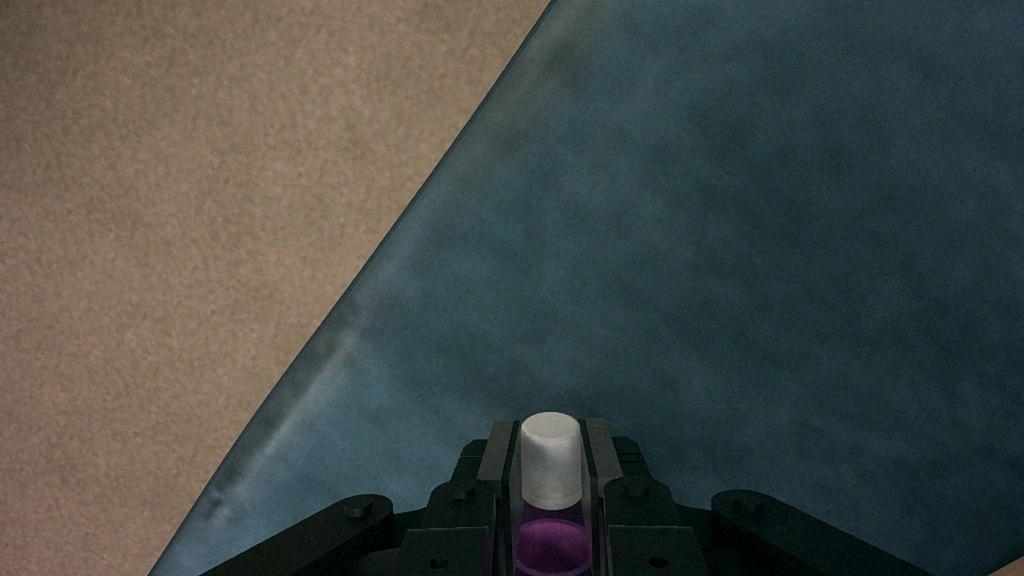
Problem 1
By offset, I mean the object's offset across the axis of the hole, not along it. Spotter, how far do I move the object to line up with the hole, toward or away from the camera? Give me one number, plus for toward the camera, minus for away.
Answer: +3.5 mm
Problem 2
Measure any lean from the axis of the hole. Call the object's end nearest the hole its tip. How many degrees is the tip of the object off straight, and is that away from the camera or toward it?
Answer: 5°, away from the camera
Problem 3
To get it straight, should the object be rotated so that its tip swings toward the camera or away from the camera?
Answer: Toward the camera
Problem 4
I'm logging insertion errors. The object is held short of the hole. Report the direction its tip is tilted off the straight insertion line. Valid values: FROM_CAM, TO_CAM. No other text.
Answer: FROM_CAM
